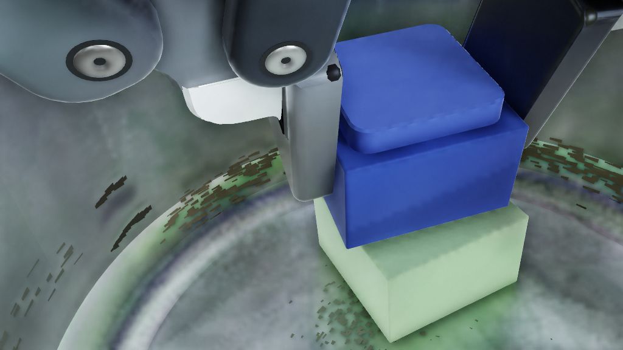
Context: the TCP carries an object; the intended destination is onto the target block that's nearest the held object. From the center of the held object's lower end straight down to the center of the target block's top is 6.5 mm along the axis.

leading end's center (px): [395, 171]
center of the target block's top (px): [413, 198]
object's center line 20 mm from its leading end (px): [400, 88]
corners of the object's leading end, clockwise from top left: [297, 140], [434, 108], [508, 206], [346, 250]
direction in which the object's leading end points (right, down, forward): [0.05, 0.72, 0.69]
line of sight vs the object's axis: 47°
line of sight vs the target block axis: 48°
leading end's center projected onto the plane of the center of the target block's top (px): [395, 195]
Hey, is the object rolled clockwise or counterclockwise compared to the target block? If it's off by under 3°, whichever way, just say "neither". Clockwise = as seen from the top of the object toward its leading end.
clockwise
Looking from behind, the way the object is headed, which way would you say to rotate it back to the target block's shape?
Counterclockwise.
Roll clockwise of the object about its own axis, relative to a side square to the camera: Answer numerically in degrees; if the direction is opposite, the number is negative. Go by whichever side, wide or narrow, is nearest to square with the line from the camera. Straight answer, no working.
-25
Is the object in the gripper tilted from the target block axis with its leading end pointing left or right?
left
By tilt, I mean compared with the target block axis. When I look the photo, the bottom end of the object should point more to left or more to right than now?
right
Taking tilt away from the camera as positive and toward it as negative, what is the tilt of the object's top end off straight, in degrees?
-4°
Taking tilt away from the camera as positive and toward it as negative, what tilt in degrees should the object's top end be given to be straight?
+4°
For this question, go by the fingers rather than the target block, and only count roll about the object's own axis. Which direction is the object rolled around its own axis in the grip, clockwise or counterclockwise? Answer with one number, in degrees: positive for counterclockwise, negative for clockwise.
1
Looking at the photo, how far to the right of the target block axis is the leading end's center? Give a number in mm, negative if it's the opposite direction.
-4
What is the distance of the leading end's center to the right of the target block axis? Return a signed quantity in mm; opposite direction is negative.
-4
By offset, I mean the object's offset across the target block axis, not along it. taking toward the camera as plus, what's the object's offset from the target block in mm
-1 mm
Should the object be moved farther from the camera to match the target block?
No
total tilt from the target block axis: 5°
